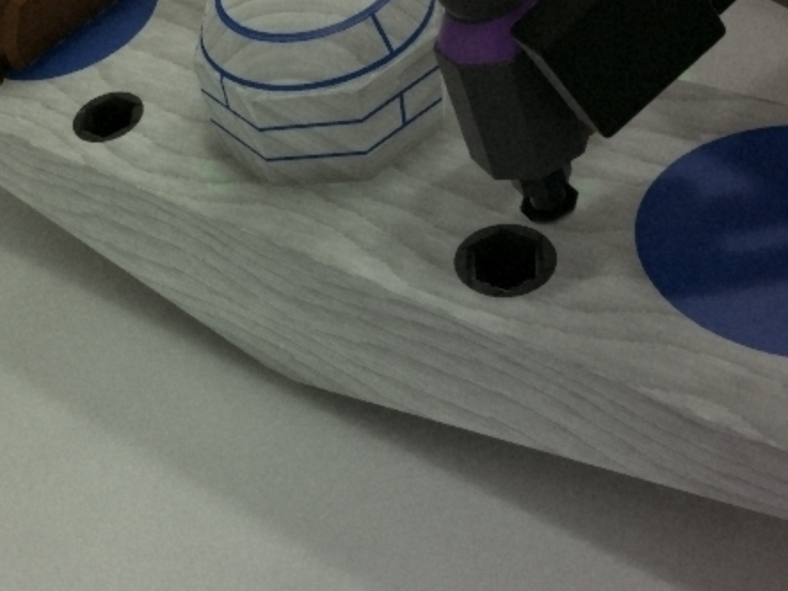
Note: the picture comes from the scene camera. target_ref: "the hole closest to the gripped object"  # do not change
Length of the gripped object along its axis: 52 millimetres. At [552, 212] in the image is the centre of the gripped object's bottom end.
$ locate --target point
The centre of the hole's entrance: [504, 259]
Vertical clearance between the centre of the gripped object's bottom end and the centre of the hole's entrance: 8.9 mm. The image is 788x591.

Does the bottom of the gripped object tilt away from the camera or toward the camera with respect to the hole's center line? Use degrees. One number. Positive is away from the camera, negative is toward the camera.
0
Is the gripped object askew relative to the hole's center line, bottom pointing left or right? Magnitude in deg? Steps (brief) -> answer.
Bottom at [552, 212]
30 mm back along its center line: [502, 40]
If it were straight, that would be at [556, 32]
The difference has a component of 54.6 px left
At about 9.23 px/mm, that's 54.6 / 9.23 = 5.9 mm
Its upper end leans asin(5.9 / 30) = 11° that way, so its bottom points right
=> 11° right
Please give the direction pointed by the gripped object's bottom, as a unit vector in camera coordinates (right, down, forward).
[0.46, 0.61, 0.65]
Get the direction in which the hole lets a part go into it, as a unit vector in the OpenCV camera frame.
[0.28, 0.62, 0.74]
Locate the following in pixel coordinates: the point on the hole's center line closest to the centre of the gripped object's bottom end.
[503, 217]
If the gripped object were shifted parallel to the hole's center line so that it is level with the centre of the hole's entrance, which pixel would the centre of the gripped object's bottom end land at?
[551, 255]
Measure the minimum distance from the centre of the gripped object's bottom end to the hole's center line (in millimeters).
6.3
